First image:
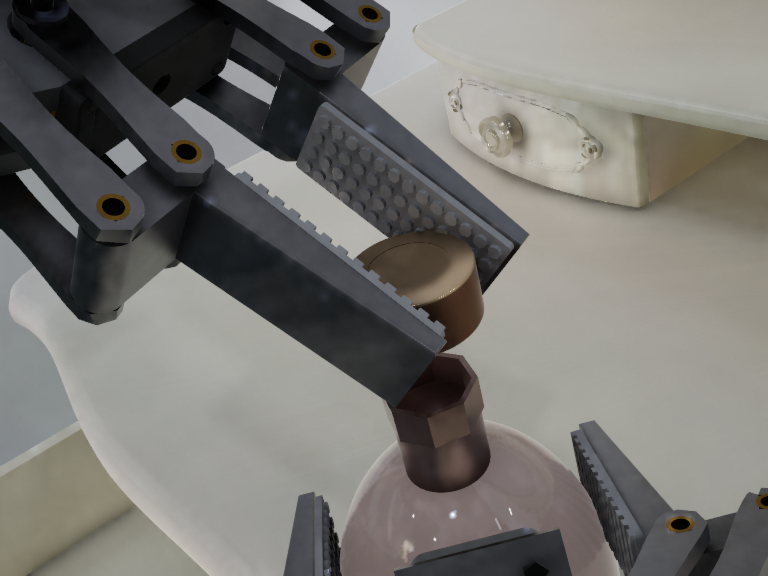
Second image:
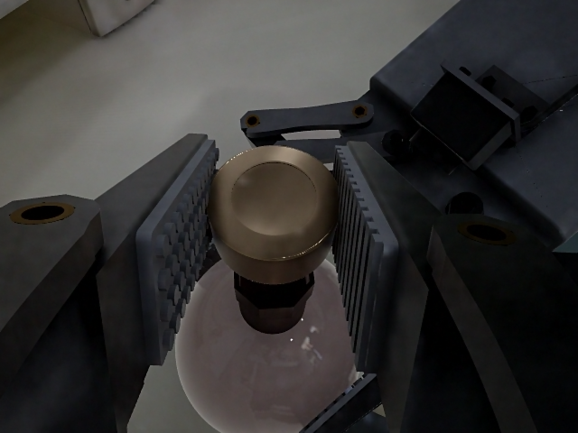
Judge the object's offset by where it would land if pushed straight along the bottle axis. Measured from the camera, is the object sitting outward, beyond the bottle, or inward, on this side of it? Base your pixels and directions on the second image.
Outward

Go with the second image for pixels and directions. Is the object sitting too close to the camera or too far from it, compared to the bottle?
Too far
